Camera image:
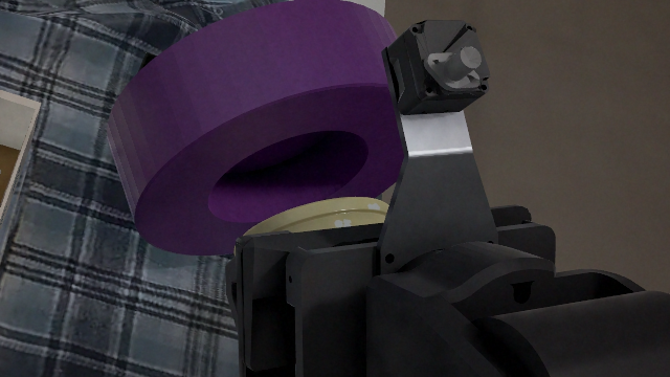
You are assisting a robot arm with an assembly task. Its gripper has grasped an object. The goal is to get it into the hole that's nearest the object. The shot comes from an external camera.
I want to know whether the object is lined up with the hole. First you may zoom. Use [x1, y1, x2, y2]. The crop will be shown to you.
[90, 0, 440, 350]
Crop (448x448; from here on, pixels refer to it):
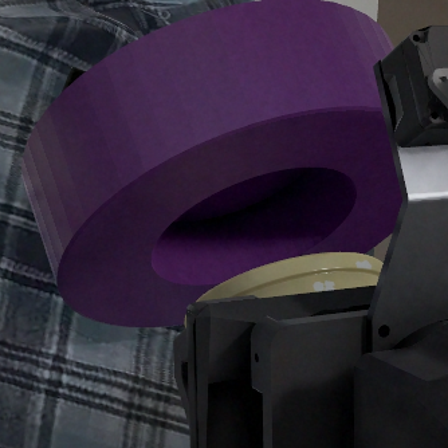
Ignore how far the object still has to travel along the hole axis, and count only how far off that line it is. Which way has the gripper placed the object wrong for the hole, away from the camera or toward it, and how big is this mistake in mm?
Toward the camera, 14.3 mm.
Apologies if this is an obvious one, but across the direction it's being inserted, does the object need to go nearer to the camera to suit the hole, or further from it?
further
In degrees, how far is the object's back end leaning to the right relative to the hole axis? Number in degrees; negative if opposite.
-6
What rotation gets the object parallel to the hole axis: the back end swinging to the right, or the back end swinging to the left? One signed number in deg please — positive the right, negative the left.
6
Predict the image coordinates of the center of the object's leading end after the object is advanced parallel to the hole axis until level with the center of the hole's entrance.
(252,212)
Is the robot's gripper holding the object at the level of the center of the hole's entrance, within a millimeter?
no
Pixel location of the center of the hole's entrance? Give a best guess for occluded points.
(255,229)
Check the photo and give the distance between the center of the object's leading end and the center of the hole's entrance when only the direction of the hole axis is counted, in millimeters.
33.8 mm
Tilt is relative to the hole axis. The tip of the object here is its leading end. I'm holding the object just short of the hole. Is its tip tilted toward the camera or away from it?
Toward the camera.
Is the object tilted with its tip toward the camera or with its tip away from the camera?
It's tilted 3° with its tip toward the camera.
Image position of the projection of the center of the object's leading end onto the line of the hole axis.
(288,310)
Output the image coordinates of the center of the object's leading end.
(285,295)
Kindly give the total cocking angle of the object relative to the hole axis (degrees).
7°
